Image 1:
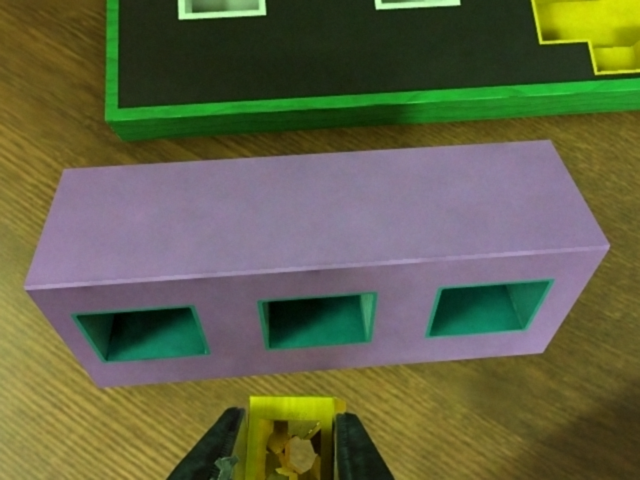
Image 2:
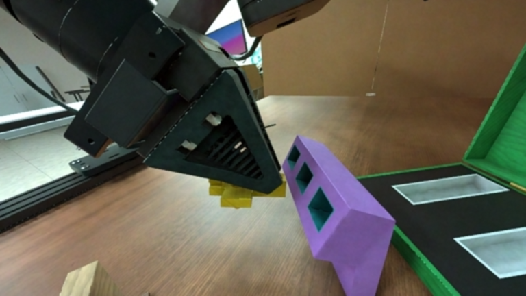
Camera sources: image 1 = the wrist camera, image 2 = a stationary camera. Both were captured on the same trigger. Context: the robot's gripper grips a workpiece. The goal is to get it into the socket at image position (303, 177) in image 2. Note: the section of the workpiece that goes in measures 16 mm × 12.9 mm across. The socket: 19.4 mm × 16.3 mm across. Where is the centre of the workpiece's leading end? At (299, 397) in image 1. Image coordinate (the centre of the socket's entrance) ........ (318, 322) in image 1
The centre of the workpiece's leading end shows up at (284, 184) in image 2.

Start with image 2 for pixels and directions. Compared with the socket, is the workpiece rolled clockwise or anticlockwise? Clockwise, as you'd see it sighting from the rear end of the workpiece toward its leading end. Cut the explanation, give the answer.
Anticlockwise

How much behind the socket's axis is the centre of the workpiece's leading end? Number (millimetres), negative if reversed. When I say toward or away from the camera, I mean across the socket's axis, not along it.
+10.3

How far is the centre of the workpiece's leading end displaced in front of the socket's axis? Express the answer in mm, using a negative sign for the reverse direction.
-10.3

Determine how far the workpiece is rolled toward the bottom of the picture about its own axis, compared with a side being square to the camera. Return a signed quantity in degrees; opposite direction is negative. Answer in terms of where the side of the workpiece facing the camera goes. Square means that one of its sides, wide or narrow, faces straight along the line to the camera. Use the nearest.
+22.7

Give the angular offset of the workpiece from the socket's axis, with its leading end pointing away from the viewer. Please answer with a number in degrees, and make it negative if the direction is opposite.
-15.7

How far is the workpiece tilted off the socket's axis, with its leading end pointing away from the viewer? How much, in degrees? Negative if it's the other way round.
-15.7

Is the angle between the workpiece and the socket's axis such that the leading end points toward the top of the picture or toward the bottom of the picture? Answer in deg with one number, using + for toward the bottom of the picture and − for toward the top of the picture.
-14.6

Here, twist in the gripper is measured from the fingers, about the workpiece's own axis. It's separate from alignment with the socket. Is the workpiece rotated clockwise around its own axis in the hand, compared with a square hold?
No
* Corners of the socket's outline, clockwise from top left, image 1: (261, 302), (373, 293), (367, 341), (269, 348)
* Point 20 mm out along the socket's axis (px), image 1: (328, 430)
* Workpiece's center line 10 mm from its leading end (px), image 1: (297, 453)
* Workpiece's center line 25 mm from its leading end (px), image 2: (252, 184)
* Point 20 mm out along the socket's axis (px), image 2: (278, 169)
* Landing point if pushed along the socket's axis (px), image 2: (294, 187)
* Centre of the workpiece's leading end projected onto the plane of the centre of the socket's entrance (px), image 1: (297, 358)
